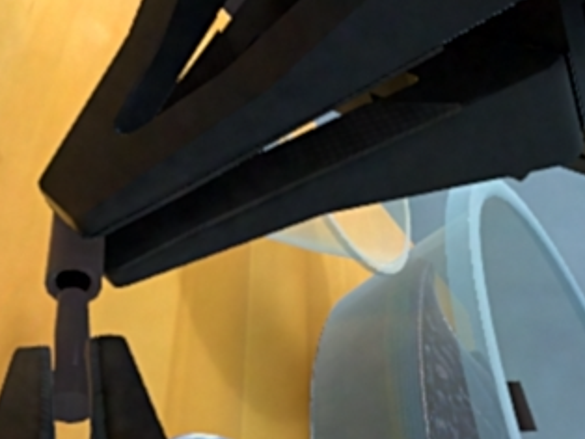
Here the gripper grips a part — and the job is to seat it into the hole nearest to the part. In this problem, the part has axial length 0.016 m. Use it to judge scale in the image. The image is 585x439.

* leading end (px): (72, 298)
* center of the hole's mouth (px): (73, 285)
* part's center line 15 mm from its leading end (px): (70, 400)
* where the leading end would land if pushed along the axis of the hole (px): (73, 292)
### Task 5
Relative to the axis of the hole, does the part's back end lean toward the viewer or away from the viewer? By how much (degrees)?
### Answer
away, 2°
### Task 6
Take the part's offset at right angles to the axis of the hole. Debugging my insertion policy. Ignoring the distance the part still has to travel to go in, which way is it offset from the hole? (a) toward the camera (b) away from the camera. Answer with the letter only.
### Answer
b
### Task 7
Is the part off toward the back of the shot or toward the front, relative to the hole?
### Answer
Toward the back
